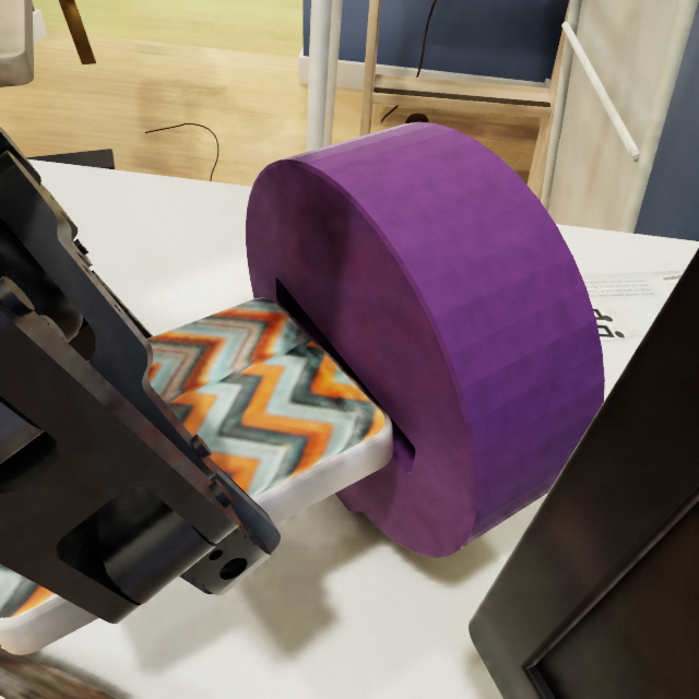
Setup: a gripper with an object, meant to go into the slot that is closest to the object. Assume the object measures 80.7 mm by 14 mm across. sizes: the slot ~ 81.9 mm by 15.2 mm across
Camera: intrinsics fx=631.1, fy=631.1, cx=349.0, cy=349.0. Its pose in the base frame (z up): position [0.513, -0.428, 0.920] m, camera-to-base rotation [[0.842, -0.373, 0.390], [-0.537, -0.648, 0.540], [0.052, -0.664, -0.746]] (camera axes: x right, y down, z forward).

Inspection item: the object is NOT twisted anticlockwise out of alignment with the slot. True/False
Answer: False
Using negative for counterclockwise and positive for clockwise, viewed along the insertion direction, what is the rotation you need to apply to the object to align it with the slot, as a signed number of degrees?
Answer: +11°
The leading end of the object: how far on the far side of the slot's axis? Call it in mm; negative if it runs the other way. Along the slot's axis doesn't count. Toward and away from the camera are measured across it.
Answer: -1
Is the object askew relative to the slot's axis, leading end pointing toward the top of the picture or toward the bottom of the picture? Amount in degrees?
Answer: 0°
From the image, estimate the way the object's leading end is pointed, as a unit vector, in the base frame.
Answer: [1.00, -0.01, 0.01]
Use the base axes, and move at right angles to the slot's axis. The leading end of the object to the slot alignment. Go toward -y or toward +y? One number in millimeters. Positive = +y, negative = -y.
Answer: -1
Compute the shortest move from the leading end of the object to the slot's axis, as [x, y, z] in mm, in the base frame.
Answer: [0.0, -1.0, -1.5]
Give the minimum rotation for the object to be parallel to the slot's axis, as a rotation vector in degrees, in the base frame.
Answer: [0, 0, 1]
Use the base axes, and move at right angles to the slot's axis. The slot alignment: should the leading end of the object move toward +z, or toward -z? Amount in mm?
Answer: -z, 2 mm
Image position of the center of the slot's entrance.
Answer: (337, 368)
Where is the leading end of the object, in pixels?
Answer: (328, 366)
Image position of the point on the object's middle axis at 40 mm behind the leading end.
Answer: (210, 417)
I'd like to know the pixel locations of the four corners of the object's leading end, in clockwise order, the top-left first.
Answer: (273, 294), (396, 419), (397, 454), (278, 326)
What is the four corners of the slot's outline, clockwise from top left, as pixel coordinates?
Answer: (275, 275), (416, 449), (409, 477), (276, 306)
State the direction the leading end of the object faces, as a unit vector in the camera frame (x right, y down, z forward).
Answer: [0.85, -0.37, 0.38]
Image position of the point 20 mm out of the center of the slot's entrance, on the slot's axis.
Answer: (281, 393)
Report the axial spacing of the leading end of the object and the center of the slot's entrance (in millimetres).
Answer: 3 mm
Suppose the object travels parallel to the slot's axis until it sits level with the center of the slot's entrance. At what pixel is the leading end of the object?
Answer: (335, 363)
